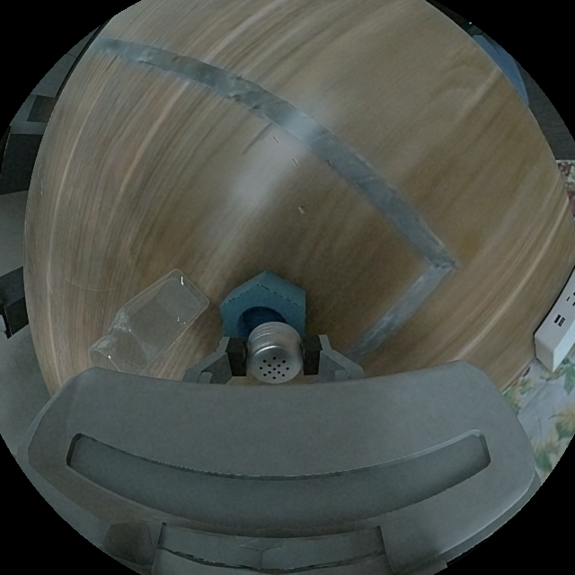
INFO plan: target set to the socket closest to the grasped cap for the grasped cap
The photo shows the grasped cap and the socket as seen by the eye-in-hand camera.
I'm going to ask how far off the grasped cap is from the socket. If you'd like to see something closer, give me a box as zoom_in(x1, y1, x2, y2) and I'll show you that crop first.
zoom_in(200, 270, 320, 390)
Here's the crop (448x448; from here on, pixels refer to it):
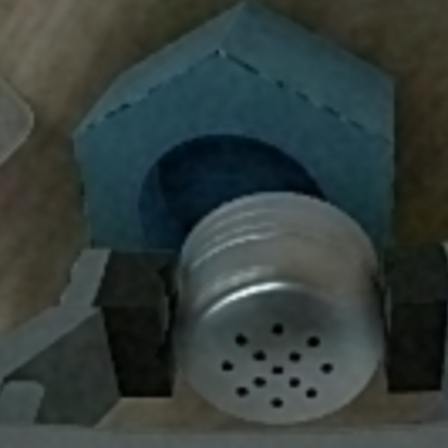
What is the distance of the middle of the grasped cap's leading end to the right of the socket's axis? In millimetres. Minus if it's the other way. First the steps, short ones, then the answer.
Leading end at [278, 278], socket at [232, 221]
Gap along the axis ≈ 10.1 mm
Pushed straight in, it lands at [286, 244]
Its miss has a component of 57.5 px to the right
Scale that way ≈ 5.79 px/mm
Offset = 57.5 / 5.79 = 9.9 mm
Answer: 9.9
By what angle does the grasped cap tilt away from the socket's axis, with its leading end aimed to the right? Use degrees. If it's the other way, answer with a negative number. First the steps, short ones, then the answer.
Leading end at [278, 278]
20 mm back along its center line: [277, 358]
If it were straight, that would be at [260, 359]
The difference has a component of 15.8 px to the right
At about 6.98 px/mm, that's 15.8 / 6.98 = 2.3 mm
Its back end leans asin(2.3 / 20) = 7° that way, so its leading end points to the left
Answer: -7
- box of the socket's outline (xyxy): [138, 133, 330, 298]
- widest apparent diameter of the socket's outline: 195 px
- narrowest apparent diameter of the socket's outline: 160 px
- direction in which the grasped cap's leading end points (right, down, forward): [-0.04, -0.36, 0.93]
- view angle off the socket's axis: 34 degrees
